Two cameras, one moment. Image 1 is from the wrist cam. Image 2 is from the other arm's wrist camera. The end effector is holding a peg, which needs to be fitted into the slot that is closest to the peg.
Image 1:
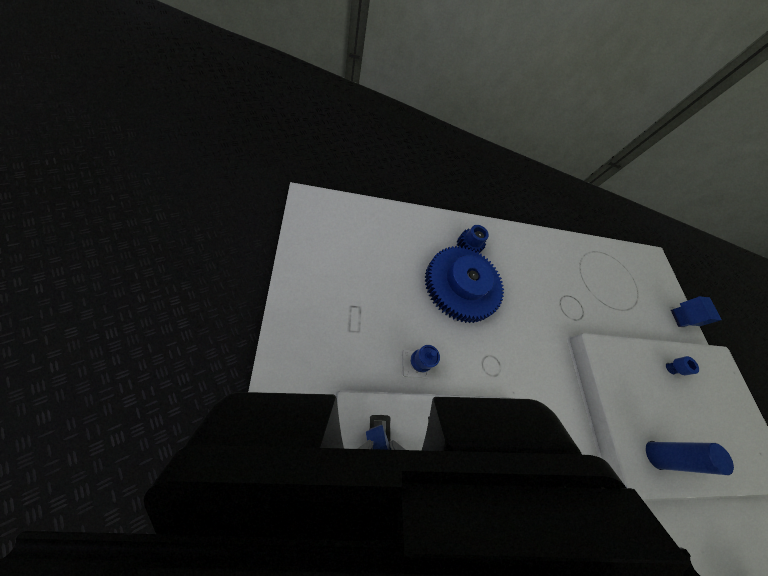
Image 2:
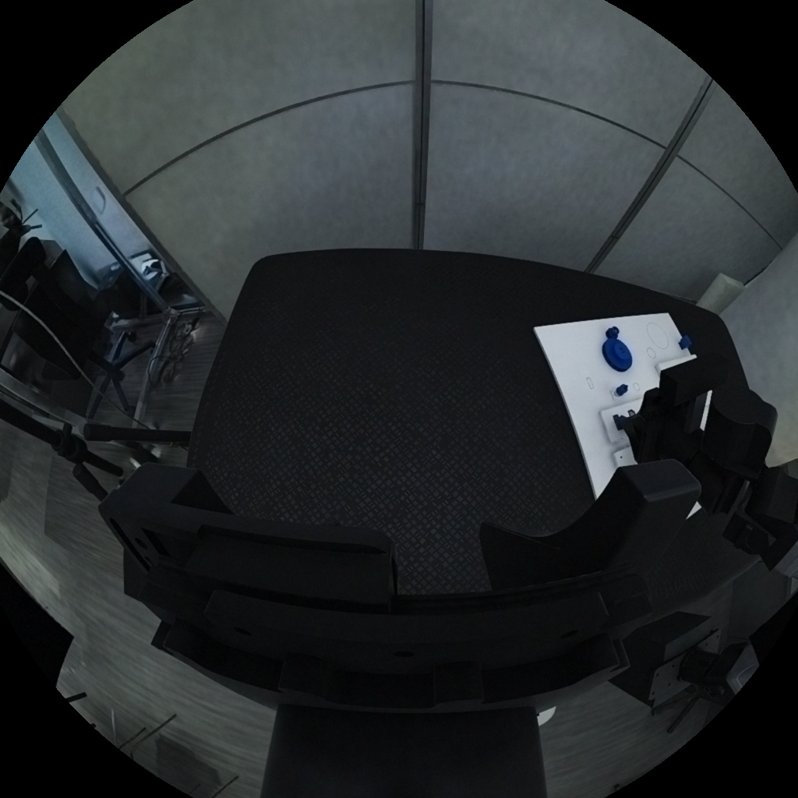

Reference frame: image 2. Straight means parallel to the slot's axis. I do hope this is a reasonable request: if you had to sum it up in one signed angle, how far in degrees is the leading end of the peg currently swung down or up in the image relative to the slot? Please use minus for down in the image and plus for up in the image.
+12°

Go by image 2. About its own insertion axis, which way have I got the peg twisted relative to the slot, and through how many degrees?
Counterclockwise, through 23 degrees.

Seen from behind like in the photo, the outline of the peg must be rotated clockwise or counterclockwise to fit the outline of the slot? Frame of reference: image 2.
clockwise

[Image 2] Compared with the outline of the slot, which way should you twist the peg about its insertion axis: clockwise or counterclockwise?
Twist it clockwise.

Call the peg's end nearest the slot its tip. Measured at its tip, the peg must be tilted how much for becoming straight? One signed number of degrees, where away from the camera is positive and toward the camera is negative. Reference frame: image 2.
-15°

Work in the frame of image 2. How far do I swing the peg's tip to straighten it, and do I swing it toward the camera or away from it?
15°, toward the camera

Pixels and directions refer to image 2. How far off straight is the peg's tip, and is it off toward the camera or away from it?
15°, away from the camera

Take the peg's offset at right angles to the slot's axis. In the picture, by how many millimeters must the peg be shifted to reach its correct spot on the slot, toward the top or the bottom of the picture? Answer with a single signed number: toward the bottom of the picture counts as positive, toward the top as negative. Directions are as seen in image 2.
-2 mm
